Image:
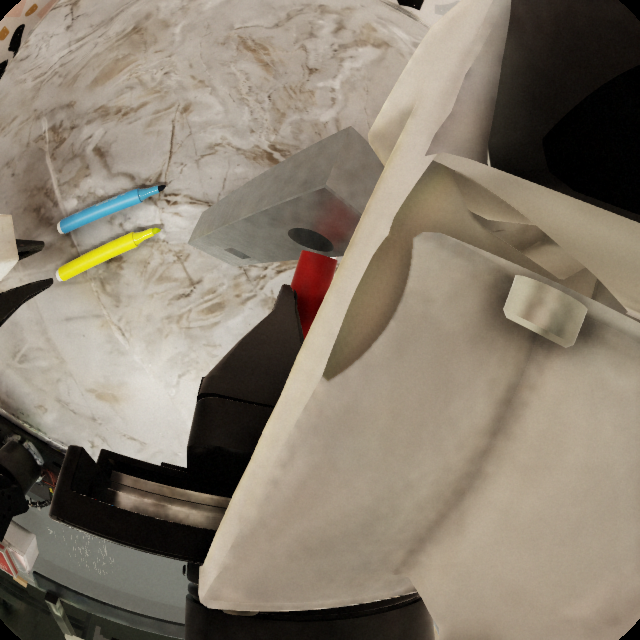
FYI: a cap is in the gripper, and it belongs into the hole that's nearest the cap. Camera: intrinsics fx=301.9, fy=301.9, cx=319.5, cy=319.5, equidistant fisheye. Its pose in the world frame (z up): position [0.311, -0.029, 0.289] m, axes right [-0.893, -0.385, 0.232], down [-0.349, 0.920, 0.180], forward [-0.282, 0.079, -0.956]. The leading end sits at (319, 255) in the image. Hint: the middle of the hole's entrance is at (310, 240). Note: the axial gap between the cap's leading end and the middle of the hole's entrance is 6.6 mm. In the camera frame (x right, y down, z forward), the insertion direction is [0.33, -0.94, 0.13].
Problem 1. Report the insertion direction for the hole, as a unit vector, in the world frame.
[0.00, -0.98, -0.22]
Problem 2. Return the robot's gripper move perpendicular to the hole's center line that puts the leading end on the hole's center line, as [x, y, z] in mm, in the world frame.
[4.9, 1.2, -5.4]
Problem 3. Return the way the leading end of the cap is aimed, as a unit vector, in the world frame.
[0.12, -0.99, 0.03]
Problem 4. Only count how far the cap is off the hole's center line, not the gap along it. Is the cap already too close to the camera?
Yes
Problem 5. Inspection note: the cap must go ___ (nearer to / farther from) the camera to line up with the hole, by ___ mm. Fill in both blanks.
Farther from, 4.5 mm
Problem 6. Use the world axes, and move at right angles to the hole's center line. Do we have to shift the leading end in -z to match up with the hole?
Yes
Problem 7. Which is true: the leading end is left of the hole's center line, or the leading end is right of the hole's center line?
Right
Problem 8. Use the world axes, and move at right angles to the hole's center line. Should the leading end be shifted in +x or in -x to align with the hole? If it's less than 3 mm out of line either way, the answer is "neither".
+x
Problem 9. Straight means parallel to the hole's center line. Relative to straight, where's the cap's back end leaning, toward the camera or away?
It's leaning away from the camera.
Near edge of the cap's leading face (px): (321, 254)
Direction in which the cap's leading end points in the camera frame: [0.28, -0.95, -0.14]
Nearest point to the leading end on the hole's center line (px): (305, 253)
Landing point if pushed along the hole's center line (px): (324, 241)
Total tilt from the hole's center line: 16°
